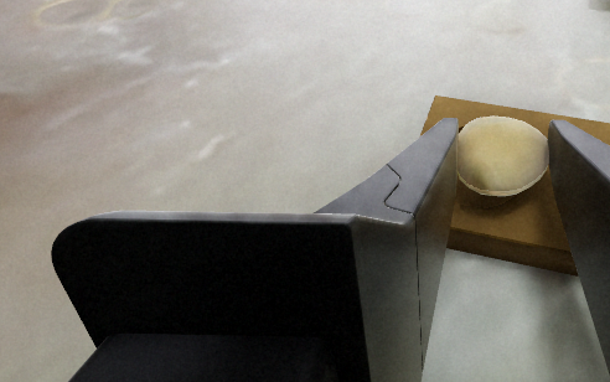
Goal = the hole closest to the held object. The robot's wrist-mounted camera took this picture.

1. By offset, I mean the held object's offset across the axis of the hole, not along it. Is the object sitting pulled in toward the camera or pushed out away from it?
Pulled in toward the camera, 4.0 mm.
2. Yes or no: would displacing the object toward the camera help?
No
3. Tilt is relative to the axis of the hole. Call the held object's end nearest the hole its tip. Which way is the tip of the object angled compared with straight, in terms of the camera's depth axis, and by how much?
Toward the camera, 8.0°
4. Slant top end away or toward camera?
toward
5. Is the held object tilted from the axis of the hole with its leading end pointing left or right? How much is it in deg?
1.1° right
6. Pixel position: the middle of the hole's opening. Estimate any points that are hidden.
(484, 162)
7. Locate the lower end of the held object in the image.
(500, 163)
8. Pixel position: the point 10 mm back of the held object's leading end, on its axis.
(502, 138)
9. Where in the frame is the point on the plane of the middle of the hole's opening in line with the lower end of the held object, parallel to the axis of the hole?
(498, 175)
